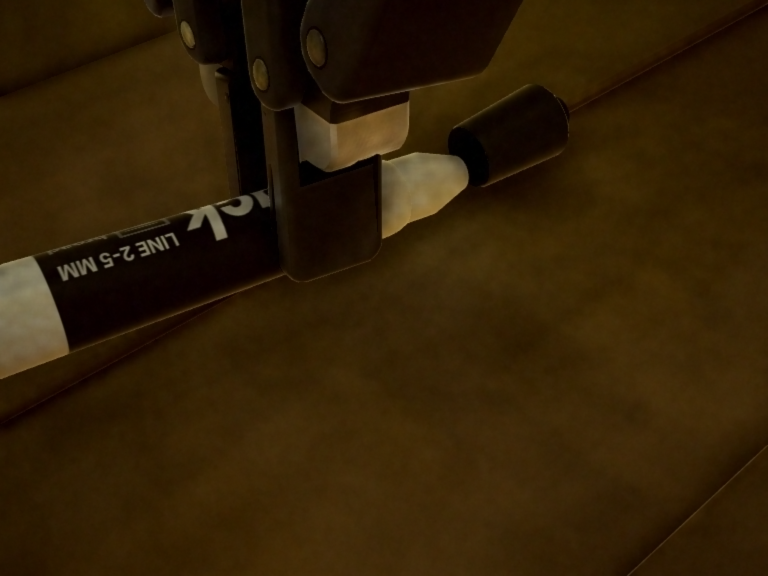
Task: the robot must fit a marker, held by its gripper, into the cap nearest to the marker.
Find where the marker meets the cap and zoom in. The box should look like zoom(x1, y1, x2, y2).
zoom(340, 90, 480, 230)
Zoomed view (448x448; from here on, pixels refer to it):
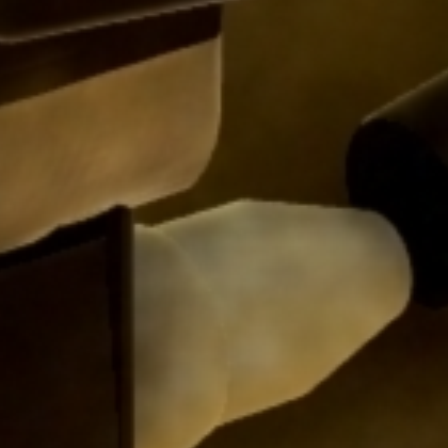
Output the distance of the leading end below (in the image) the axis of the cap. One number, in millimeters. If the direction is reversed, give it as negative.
2
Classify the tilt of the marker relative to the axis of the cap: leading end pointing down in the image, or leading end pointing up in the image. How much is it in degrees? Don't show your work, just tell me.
7° down
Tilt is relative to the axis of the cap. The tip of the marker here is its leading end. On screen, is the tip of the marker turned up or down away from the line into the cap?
down
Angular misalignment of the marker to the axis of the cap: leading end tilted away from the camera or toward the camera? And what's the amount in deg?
6° away
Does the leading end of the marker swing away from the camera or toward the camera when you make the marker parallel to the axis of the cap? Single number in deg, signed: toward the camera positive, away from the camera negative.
6
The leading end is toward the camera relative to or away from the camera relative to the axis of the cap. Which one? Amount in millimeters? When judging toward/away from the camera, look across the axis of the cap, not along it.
3 mm away
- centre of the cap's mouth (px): (412, 214)
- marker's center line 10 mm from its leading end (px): (265, 300)
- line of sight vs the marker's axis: 54°
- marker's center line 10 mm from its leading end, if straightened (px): (266, 320)
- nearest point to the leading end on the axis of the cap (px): (383, 229)
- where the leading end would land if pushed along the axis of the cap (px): (404, 250)
